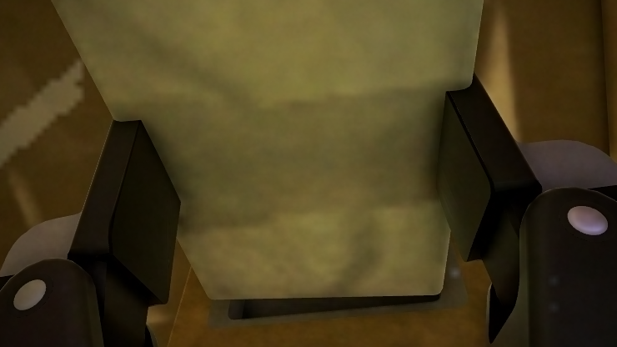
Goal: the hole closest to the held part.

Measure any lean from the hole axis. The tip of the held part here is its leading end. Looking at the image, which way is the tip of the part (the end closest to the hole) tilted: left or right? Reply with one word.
left

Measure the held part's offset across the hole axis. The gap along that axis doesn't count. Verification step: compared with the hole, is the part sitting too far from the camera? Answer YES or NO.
NO

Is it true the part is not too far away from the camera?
Yes
